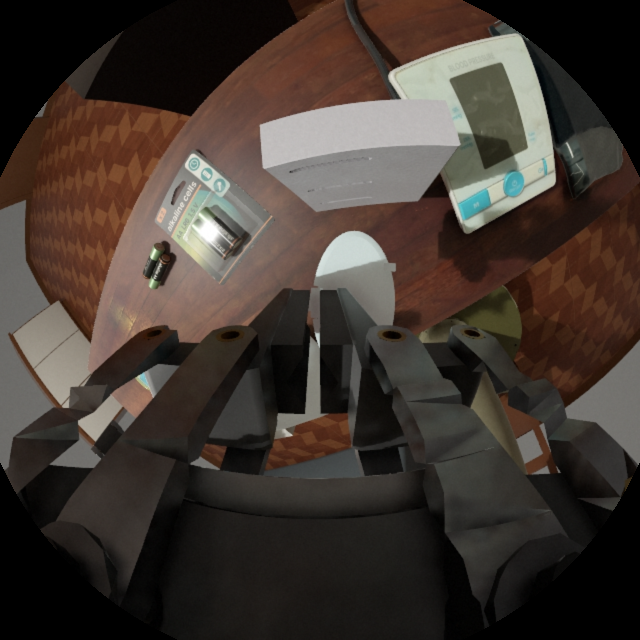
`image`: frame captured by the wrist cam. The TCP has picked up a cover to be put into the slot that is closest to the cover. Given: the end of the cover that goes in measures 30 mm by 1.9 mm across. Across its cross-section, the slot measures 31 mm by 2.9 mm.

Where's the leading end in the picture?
(354, 231)

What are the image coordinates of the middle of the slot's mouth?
(339, 185)

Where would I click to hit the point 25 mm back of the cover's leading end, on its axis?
(354, 283)

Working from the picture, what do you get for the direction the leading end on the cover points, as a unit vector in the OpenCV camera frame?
[0.02, -0.99, -0.10]

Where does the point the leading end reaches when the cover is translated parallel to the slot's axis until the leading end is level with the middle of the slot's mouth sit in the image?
(348, 185)

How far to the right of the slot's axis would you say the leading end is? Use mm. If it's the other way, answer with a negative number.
4.1

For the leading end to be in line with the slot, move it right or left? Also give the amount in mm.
left, 4.1 mm

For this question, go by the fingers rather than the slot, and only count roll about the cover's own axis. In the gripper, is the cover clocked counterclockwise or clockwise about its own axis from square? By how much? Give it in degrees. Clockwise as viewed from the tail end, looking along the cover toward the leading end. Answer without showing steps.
counterclockwise, 7.2 degrees

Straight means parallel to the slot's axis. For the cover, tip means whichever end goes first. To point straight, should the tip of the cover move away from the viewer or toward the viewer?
toward

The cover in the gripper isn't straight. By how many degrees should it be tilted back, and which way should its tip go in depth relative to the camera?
7.6°, tip toward the camera

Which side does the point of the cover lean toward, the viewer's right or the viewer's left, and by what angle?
The viewer's right, 7.2°

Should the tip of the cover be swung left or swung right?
It should be swung left.

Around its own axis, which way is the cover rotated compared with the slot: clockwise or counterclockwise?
clockwise
